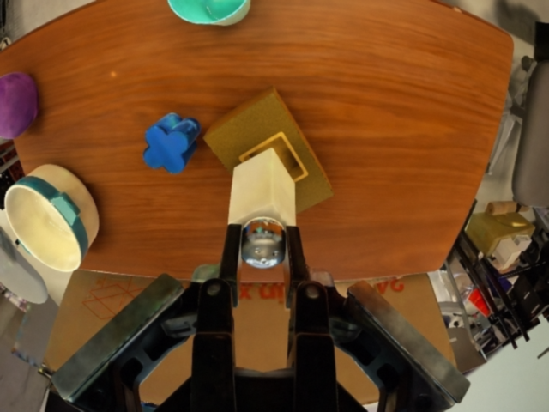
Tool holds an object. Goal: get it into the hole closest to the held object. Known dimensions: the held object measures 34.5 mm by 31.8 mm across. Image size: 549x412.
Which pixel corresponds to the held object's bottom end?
(264, 175)

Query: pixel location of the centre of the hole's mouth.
(274, 165)

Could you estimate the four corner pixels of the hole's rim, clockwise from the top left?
(242, 158), (280, 135), (304, 173), (268, 193)

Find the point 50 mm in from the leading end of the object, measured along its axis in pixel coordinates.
(263, 221)

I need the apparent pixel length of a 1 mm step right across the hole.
1.3

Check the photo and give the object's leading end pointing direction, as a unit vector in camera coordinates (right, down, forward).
[-0.02, -0.61, 0.79]

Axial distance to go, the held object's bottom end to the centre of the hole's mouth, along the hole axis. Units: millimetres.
11.6 mm

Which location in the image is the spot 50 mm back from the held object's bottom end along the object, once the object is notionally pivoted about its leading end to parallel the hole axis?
(264, 216)

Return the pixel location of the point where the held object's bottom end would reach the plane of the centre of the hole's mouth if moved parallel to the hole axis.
(265, 168)

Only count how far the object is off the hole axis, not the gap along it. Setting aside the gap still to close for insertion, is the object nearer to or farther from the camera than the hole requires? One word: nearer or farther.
farther

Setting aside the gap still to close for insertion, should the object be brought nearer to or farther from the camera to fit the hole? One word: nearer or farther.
nearer

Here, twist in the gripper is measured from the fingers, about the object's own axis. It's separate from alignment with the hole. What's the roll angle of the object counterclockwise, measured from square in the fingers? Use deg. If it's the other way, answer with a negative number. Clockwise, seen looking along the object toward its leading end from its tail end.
34

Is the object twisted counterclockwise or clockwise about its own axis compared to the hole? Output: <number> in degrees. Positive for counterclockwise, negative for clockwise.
-2

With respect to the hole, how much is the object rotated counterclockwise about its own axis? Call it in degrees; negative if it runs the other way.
-2

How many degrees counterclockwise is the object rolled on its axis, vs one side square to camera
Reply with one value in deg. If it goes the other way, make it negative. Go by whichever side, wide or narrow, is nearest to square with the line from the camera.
32

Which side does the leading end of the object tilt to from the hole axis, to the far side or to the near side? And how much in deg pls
near side, 4 degrees

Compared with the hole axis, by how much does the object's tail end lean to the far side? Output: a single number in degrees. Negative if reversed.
4

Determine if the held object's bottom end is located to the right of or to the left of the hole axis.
left

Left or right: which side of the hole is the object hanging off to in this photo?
left
